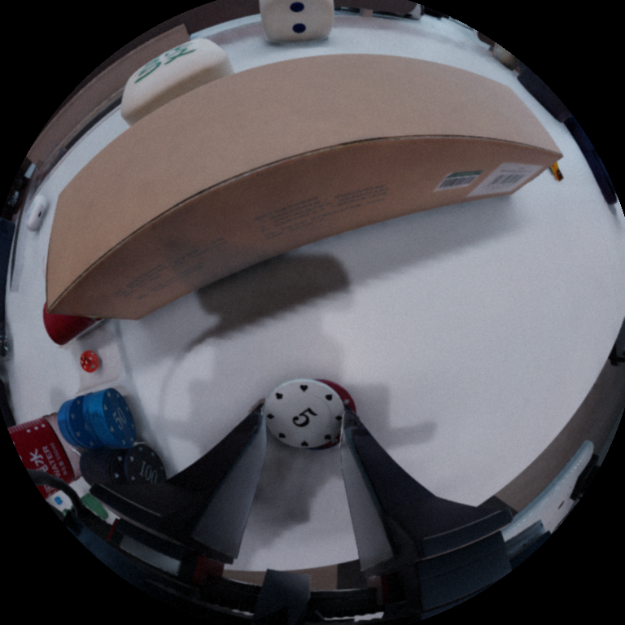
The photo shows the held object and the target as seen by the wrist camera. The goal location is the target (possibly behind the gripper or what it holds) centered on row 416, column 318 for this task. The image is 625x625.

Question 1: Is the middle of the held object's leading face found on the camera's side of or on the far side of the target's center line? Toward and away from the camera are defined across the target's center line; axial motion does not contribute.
camera's side
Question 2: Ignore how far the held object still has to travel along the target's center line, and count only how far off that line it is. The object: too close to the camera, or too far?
Too close
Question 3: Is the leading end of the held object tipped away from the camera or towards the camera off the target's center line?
towards
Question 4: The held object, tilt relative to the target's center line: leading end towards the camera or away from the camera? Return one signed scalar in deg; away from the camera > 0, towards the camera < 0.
-6.9
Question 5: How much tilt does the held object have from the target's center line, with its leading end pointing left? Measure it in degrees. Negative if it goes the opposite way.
-1.3
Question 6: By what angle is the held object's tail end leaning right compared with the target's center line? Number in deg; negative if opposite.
-1.3
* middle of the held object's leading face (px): (304, 414)
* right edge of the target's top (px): (356, 416)
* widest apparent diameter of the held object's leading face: 79 px
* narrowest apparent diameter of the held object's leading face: 66 px
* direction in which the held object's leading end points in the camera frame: [0.03, -0.08, 1.00]
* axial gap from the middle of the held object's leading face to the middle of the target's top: 3 mm
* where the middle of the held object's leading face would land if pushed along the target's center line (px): (304, 412)
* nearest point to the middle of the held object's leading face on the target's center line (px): (318, 419)
